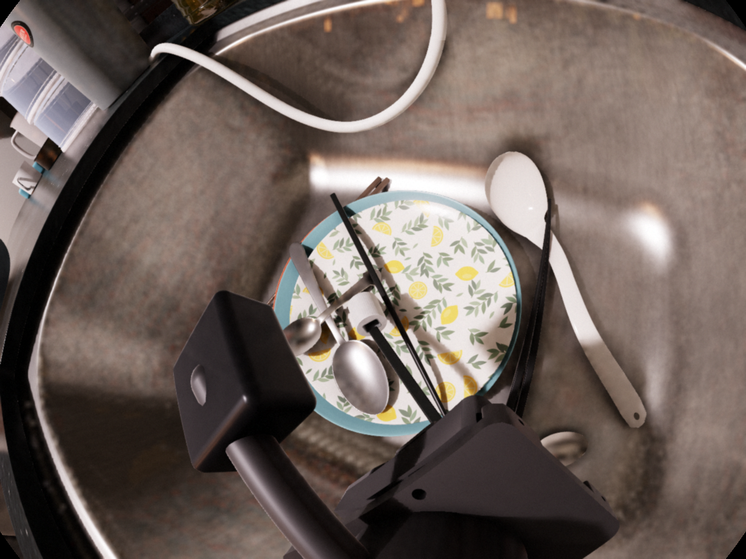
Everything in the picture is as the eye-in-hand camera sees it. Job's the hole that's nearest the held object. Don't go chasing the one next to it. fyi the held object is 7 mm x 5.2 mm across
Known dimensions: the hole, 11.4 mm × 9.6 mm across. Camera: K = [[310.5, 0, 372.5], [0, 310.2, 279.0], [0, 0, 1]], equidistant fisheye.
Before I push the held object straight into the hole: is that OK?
No. Swing the held object's rear end 9 deg to the left, pivoting on its leading end. Twist it 7 deg anticlockwise, as seen from its rear end. Then guide it straight in.

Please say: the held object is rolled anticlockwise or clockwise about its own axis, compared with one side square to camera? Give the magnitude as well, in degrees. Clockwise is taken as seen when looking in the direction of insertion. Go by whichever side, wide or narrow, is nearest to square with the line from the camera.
Hard to tell from this view: somewhere between 35 deg clockwise and 5 deg anticlockwise. A closer look or another angle would help.

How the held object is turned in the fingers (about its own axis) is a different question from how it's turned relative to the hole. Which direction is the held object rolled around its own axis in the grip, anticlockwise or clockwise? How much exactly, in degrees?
Hard to tell from this view: probably between 62 deg clockwise and 22 deg clockwise. A closer look or another angle would help.
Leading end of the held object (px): (373,329)
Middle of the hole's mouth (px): (372,325)
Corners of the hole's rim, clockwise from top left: (362,326), (376,318), (381,325), (367,332)
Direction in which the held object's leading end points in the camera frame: [-0.45, -0.55, 0.70]
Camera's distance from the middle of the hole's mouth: 22.3 cm
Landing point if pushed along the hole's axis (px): (371,326)
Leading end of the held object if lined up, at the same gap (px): (373,329)
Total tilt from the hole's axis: 9 deg
